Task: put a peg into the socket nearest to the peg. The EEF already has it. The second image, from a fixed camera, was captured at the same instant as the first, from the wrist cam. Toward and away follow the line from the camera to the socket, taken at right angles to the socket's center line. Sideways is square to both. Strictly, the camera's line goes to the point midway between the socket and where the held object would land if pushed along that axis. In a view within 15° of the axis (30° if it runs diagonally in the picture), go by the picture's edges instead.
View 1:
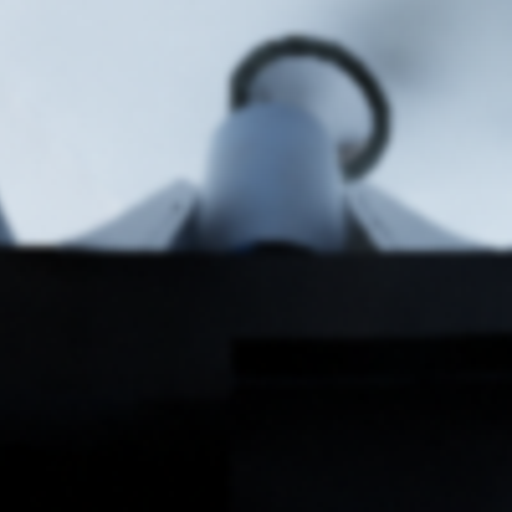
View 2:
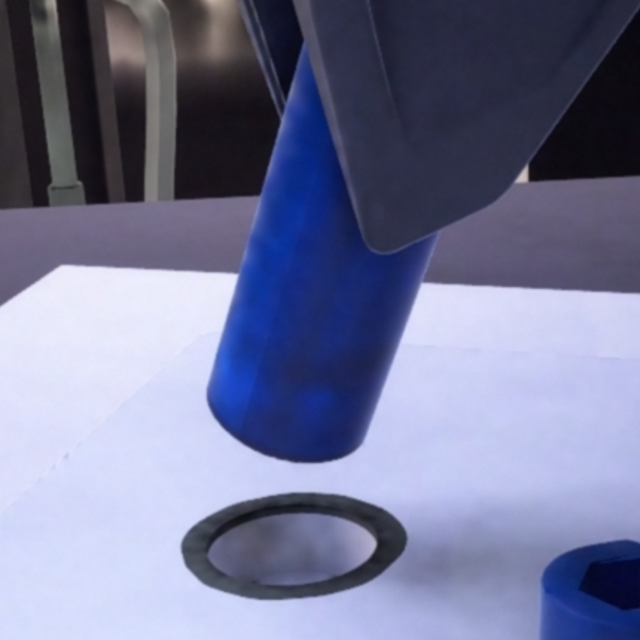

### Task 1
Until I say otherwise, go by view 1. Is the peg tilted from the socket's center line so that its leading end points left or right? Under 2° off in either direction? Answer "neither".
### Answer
Left

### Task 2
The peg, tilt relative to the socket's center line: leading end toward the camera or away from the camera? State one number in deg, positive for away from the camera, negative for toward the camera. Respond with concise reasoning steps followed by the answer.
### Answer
Leading end at [271, 161]
30 mm back along its center line: [271, 247]
If it were straight, that would be at [173, 287]
The difference has a component of 75.8 px toward the camera
At about 7.32 px/mm, that's 75.8 / 7.32 = 10.4 mm
Its tail end leans asin(10.4 / 30) = 20° that way, so its leading end points away from the camera
Answer: 20

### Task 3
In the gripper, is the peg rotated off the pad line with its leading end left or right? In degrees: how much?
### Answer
0°

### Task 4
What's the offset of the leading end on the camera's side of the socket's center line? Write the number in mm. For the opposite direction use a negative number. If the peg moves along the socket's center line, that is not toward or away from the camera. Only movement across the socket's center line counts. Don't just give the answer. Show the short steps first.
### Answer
View 1: leading end at [271, 161], socket at [308, 114]
View 2: leading end at [286, 412], socket at [291, 542]
Let g be the gap along the axis, d the offset away from view 1's camera, and s the offset to the right in view 1
s ≈ -0.1 mm
In view 1 it looks 7.3 mm out along the axis: 0.54 g + 0.84 d = 7.3
In view 2 it looks 12.5 mm out along the axis: 0.88 g + 0.09 d - 0.46 s = 12.5
Solving: g = 14.2 mm, d = -0.4 mm
Answer: 0.4
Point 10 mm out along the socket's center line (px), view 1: [281, 149]
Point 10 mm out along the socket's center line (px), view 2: [284, 451]
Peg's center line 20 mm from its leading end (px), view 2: [341, 238]
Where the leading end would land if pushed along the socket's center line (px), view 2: [295, 542]
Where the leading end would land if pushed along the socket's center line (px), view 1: [309, 112]
